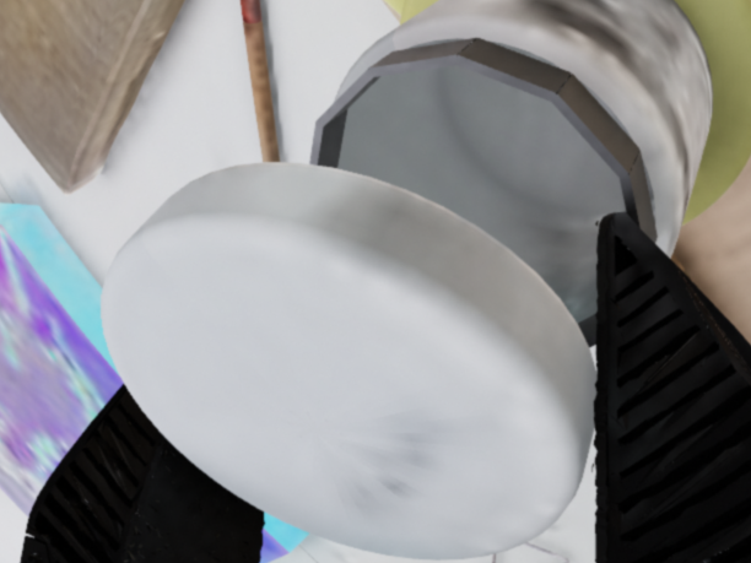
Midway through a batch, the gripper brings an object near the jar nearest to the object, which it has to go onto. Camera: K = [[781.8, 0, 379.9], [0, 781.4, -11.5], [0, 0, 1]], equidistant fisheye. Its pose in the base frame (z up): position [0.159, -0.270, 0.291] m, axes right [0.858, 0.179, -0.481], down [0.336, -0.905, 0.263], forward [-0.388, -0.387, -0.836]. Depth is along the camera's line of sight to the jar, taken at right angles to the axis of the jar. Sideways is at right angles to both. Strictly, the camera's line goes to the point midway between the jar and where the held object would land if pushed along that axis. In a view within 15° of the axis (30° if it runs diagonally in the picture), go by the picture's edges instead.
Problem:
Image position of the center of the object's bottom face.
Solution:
(351, 364)
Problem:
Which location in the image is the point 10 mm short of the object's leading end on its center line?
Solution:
(317, 424)
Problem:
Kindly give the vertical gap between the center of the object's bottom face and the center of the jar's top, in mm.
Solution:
27 mm
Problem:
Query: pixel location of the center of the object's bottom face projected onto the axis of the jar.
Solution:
(369, 343)
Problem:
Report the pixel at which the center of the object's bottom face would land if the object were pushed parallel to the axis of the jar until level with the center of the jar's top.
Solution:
(444, 252)
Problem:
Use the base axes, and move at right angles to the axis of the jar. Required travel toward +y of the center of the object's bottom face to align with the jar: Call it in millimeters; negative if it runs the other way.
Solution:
+5
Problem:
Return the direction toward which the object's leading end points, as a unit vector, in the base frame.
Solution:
[-0.15, 0.05, -0.99]
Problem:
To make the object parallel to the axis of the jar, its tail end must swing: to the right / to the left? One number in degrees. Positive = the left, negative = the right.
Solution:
+9
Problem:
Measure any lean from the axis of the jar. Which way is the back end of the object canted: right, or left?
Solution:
It's canted right.
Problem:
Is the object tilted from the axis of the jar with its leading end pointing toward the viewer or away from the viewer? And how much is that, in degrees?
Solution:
0°
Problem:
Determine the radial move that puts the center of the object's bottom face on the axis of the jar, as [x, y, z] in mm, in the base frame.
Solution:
[1.5, 5.2, 0.0]
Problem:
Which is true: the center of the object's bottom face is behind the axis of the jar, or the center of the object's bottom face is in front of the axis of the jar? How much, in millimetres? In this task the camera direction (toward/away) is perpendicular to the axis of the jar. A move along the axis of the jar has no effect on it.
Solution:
behind, 5 mm
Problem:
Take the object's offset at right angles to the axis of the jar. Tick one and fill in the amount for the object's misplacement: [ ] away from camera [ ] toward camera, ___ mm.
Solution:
Away from camera, 5 mm
